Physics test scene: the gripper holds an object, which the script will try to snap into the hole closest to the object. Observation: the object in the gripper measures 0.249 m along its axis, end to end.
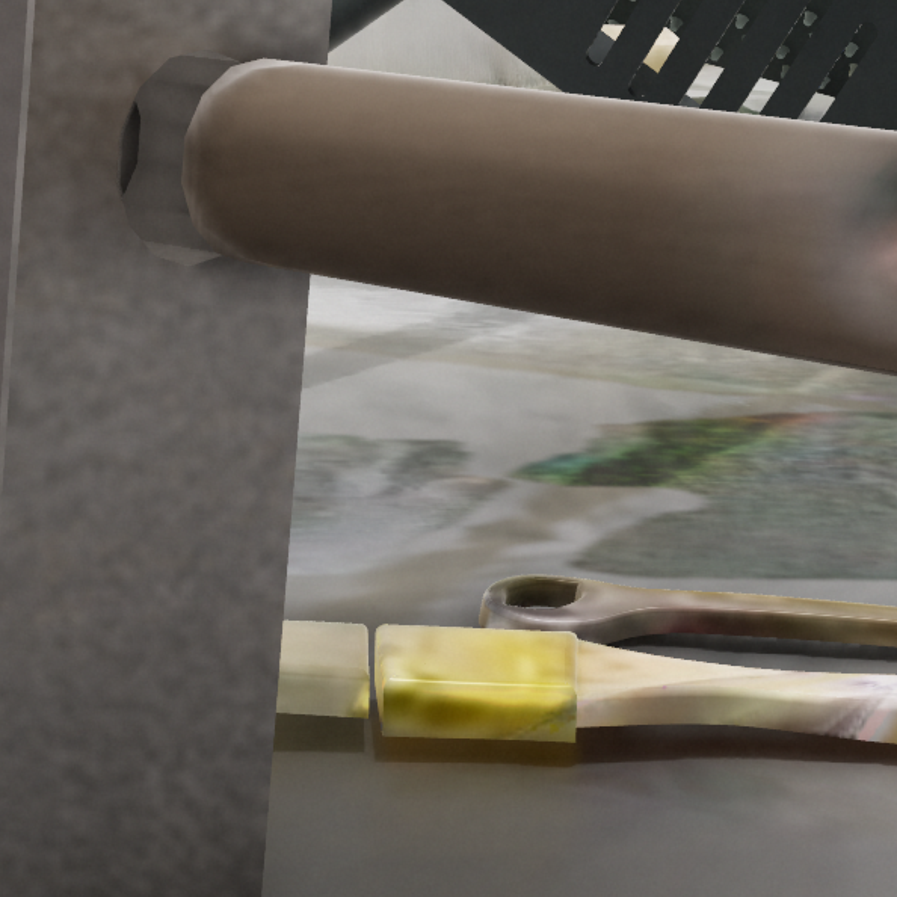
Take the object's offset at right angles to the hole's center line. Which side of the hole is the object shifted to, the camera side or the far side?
The far side, 8.9 mm.
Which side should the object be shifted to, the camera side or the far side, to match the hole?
The camera side, 8.9 mm.
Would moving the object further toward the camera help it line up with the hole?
Yes
